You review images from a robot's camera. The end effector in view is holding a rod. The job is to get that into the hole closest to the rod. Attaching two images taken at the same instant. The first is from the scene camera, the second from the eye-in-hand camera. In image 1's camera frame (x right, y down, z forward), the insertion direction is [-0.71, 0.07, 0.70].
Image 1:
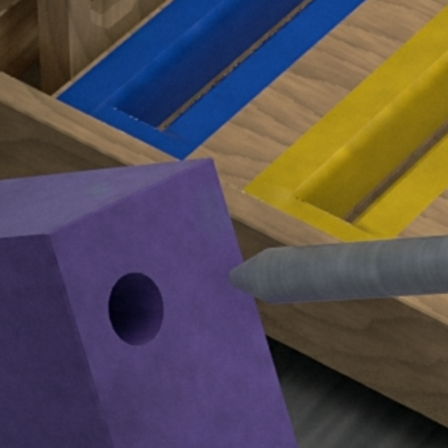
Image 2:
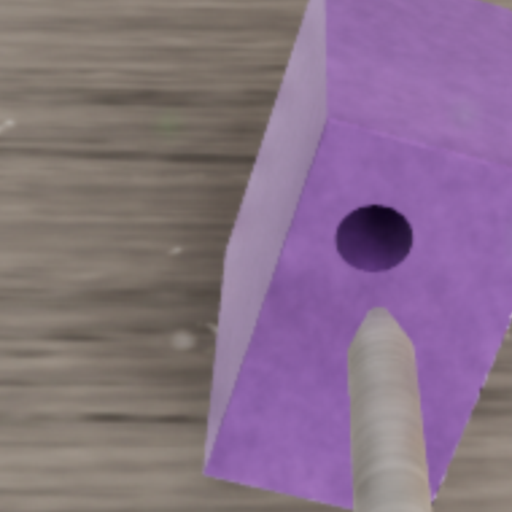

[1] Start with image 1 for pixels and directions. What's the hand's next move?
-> Shift the rod 2.6 mm down in the image and 2.2 mm farther from the camera. Then guide it straight in.
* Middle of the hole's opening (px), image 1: [136, 308]
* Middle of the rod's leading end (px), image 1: [234, 278]
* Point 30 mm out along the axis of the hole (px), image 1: [322, 295]
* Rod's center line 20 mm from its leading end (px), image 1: [365, 269]
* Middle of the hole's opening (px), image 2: [374, 238]
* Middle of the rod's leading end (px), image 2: [378, 315]
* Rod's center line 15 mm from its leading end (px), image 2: [385, 420]
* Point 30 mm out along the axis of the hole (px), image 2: [387, 422]
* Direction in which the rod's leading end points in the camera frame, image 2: [-0.03, -0.40, 0.92]
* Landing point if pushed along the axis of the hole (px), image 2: [370, 211]
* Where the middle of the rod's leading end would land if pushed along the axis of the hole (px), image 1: [119, 287]
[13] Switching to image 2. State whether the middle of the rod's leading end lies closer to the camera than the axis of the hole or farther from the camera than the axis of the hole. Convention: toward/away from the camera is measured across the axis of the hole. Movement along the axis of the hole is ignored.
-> Closer
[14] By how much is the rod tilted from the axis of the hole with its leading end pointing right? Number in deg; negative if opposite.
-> 0
